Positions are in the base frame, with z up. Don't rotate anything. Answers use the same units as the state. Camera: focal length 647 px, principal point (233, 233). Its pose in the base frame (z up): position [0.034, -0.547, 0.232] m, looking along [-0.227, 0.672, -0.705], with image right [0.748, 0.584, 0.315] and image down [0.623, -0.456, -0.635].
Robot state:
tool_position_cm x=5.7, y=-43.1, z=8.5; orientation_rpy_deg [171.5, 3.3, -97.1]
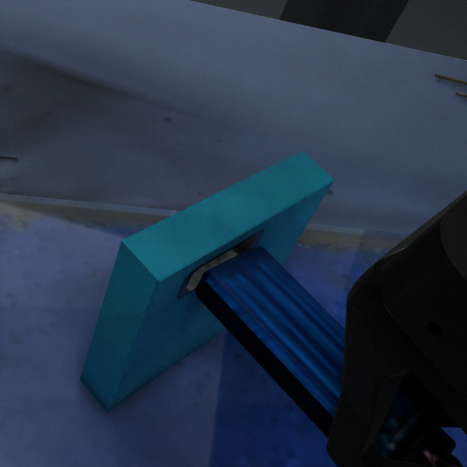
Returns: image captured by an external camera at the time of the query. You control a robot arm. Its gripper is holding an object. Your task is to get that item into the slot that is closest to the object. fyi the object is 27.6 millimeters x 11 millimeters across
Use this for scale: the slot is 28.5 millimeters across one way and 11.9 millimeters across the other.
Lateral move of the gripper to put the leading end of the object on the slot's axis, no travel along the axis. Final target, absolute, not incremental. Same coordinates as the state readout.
x=5.7, y=-43.1, z=8.5
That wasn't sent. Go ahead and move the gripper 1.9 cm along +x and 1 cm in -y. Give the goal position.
x=7.6, y=-44.1, z=8.5
